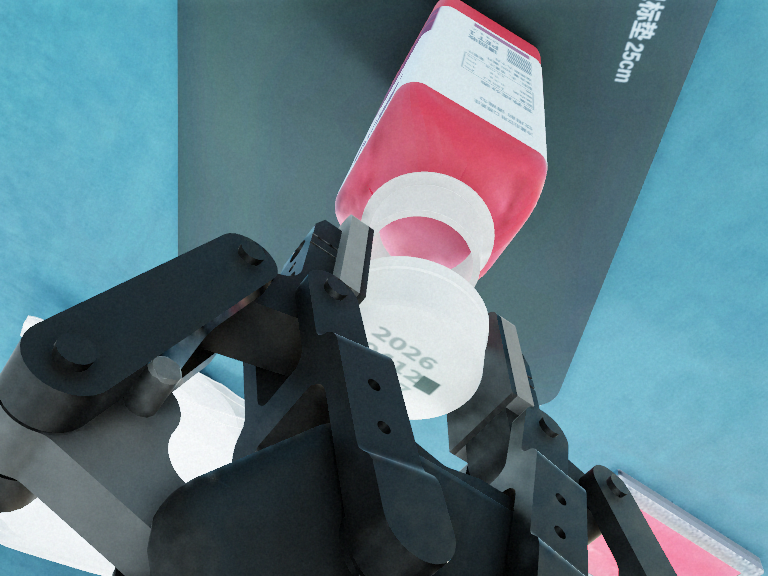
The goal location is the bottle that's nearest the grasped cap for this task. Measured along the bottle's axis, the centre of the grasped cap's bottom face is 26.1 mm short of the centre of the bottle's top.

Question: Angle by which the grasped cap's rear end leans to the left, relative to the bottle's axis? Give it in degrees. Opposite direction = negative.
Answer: 0.1

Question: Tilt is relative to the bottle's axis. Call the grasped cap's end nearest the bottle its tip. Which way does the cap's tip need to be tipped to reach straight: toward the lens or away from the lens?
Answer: Away from the lens, by 7.1°.
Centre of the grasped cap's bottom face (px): (408, 318)
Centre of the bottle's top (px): (419, 264)
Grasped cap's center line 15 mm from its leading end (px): (399, 361)
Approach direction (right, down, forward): [0.16, -0.55, 0.82]
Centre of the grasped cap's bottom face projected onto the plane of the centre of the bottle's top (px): (420, 264)
